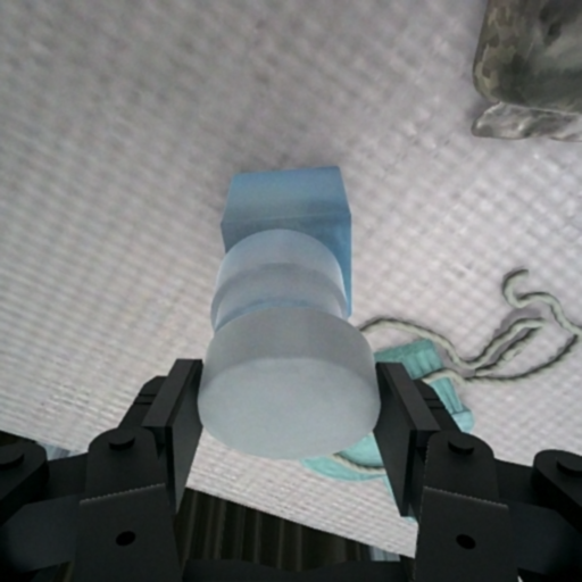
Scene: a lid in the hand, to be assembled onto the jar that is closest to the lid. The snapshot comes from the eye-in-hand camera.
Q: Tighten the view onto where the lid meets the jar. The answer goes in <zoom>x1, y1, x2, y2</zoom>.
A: <zoom>160, 240, 430, 510</zoom>
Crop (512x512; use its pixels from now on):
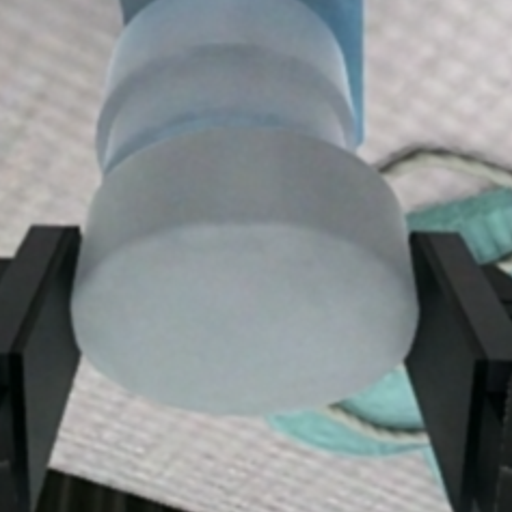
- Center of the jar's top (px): [226, 209]
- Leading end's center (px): [245, 235]
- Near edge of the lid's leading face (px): [246, 122]
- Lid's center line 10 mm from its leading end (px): [244, 287]
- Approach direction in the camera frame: [-0.01, -0.58, 0.81]
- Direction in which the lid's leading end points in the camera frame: [0.01, -0.68, 0.73]
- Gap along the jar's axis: 14.8 mm
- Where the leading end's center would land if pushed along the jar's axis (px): [244, 174]
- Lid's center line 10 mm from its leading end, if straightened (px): [246, 281]
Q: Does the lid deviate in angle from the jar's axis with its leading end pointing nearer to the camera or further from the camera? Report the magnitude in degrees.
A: 7.2° nearer
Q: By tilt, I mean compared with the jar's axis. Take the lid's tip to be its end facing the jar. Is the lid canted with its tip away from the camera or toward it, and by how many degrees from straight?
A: Tip toward the camera, 7.2°
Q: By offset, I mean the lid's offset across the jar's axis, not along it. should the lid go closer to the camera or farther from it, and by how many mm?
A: farther from the camera, 8.1 mm
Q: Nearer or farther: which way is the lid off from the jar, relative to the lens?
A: Nearer
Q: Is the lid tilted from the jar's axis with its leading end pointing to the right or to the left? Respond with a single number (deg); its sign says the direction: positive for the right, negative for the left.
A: +1.2
